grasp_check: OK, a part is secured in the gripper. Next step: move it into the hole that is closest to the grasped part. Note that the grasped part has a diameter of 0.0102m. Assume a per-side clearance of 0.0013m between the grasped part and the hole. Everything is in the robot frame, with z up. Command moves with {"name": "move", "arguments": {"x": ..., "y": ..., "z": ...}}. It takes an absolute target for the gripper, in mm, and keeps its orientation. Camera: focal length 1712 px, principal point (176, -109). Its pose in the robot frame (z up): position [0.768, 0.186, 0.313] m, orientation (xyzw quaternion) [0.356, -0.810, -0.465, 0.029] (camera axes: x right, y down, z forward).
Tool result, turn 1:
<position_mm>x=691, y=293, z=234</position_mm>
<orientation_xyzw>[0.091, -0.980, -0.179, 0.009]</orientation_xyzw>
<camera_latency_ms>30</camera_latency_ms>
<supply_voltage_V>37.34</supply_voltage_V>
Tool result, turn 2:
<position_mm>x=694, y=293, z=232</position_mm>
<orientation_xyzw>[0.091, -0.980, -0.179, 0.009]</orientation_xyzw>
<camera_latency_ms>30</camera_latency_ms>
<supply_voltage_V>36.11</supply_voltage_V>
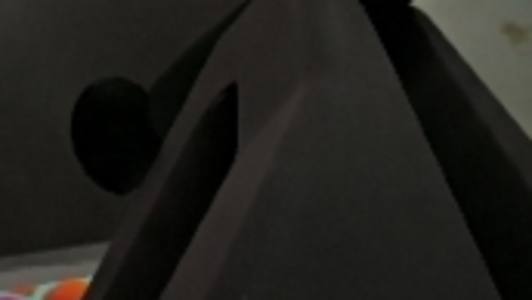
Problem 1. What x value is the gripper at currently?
694 mm
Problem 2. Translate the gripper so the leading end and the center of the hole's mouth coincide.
{"name": "move", "arguments": {"x": 693, "y": 305, "z": 230}}
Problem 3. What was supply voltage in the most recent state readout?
36.11 V
